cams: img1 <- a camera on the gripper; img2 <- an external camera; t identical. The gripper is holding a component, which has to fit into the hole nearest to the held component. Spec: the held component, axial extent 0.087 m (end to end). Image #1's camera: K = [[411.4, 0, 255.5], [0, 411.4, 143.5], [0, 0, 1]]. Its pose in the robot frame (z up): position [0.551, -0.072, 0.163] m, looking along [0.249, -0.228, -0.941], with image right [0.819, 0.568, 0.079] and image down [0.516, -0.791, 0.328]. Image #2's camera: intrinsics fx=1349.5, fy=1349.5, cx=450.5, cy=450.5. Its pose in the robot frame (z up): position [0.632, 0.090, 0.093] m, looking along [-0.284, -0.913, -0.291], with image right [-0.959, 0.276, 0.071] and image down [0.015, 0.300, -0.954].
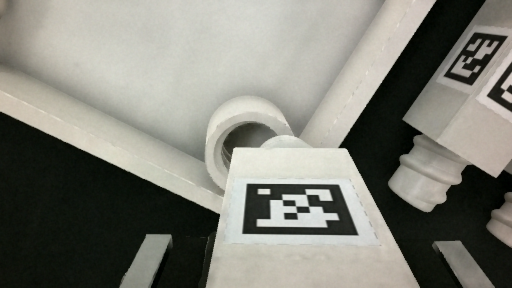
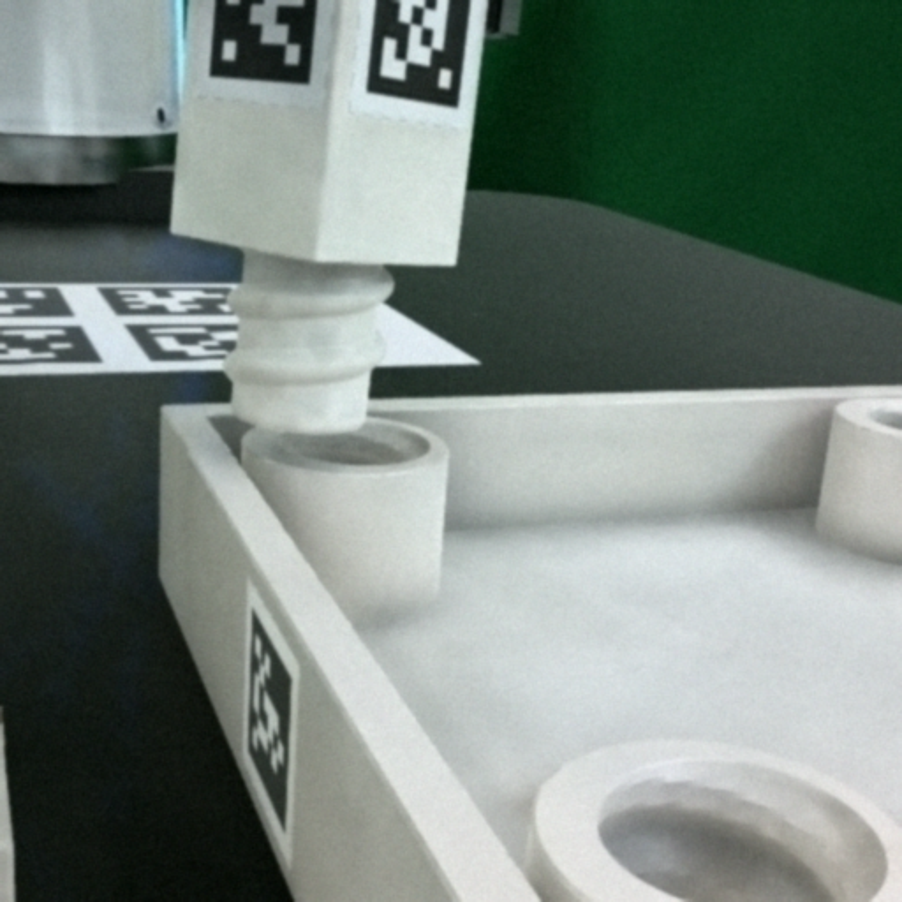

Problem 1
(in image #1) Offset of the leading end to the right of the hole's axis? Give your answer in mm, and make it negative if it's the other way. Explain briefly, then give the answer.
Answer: Leading end at (284, 162), hole at (249, 154)
Gap along the axis ≈ 5.1 mm
Pushed straight in, it lands at (282, 156)
Its miss has a component of 30.7 px to the right
Scale that way ≈ 2.9 px/mm
Offset = 30.7 / 2.9 = 10.6 mm
Answer: 10.6
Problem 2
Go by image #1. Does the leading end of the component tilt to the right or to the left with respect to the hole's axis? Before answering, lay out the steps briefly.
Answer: Leading end at (284, 162)
50 mm back along its center line: (294, 250)
If it were straight, that would be at (316, 246)
The difference has a component of 22.3 px to the left
At about 4.54 px/mm, that's 22.3 / 4.54 = 4.9 mm
Its back end leans asin(4.9 / 50) = 6° that way, so its leading end points to the right
Answer: right
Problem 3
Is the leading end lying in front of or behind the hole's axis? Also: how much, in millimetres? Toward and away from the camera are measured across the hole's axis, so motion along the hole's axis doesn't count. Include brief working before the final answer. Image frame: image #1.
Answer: Image #1: leading end at (284, 162), hole at (249, 154)
Image #2: leading end at (297, 421), hole at (354, 442)
Let g be the gap along the axis, d the offset away from image #1's camera, and s the offset to the right in image #1
s ≈ 10.6 mm
In image #1 it looks 4.8 mm out along the axis: 0.36 g + 0.93 d - 0.1 s = 4.8
In image #2 it looks 2.8 mm out along the axis: 0.96 g + 0.13 d - 0.26 s = 2.8
Solving: g = 5.2 mm, d = 4.3 mm
Answer: 4.3 mm behind
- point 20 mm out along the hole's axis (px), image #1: (253, 177)
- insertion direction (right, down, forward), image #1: [-0.08, -0.33, 0.94]
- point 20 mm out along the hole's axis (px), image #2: (360, 317)
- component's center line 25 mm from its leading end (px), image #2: (314, 254)
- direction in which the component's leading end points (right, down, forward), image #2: [-0.12, 0.97, 0.21]
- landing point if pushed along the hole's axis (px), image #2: (296, 453)
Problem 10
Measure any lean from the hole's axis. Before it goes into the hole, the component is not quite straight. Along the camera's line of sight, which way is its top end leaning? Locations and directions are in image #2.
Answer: Away from the camera
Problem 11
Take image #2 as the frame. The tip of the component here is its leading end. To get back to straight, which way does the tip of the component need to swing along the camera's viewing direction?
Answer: Away from the camera
